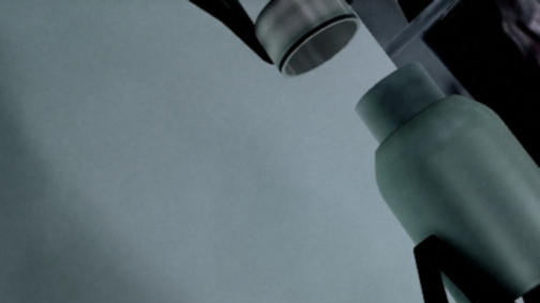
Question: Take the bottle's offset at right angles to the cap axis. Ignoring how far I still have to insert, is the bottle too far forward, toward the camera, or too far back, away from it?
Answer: It's too far forward.
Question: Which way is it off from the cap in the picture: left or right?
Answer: Right
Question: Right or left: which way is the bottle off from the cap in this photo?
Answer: It's off to the right.
